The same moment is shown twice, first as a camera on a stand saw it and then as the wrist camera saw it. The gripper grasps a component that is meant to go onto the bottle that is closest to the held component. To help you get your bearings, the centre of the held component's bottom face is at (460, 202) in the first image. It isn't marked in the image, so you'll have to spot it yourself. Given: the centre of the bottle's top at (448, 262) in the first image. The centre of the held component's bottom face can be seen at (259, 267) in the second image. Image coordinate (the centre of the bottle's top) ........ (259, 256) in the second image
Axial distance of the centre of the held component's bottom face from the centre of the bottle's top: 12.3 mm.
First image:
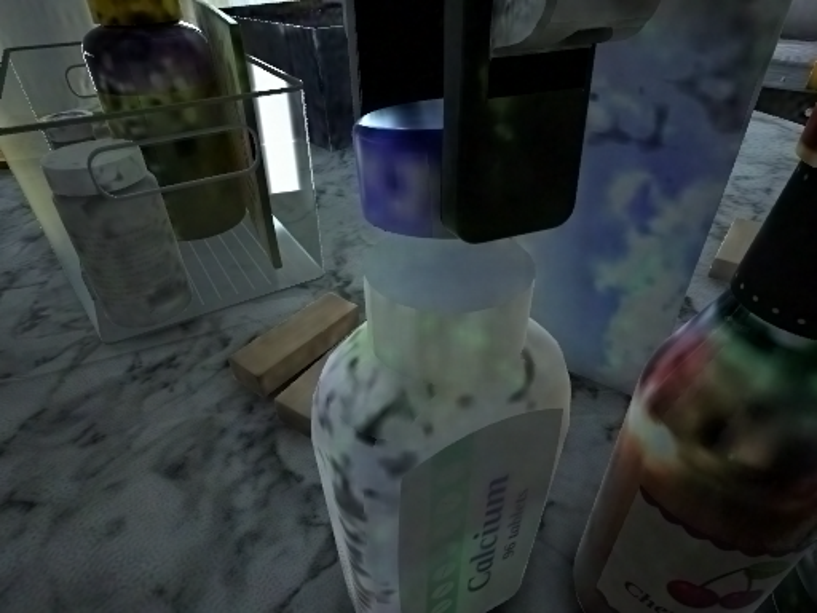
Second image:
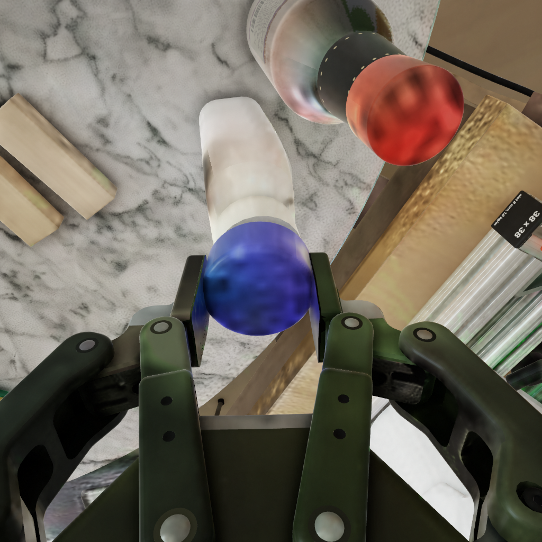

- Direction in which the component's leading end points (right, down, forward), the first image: [0.08, 0.87, 0.49]
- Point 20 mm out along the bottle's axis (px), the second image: (266, 286)
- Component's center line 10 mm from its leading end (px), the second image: (259, 283)
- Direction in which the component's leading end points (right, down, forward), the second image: [-0.02, -0.59, 0.81]
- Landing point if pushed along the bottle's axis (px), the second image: (255, 249)
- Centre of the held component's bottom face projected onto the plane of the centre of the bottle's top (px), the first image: (457, 255)
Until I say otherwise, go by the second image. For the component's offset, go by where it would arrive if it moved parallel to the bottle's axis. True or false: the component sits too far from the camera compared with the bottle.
False
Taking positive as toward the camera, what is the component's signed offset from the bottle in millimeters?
+3 mm
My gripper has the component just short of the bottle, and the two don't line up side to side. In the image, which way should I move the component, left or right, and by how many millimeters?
Right, 1 mm
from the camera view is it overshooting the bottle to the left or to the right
to the left
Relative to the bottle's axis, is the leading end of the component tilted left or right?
Right
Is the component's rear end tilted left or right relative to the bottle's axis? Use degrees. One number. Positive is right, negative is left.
-8
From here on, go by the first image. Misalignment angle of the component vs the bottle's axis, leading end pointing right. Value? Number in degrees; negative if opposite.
4
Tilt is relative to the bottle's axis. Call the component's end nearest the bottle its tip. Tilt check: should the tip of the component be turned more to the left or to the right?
left
